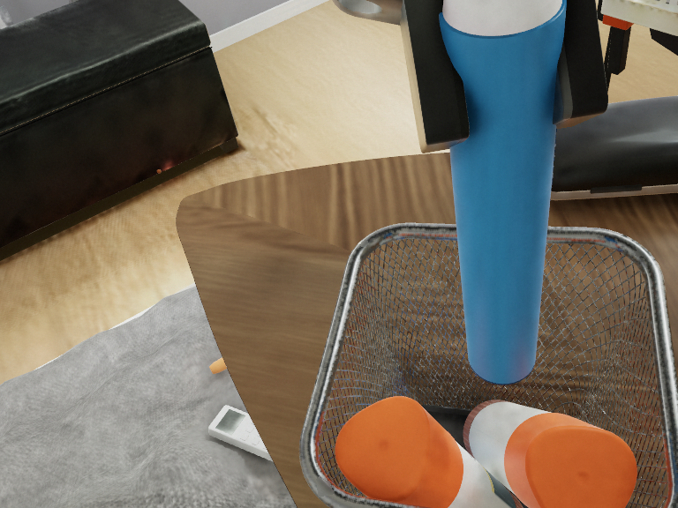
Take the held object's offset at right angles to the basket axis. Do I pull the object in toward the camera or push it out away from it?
Push it out away from the camera, 8 mm.

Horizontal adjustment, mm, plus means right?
-4 mm

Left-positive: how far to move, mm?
4 mm
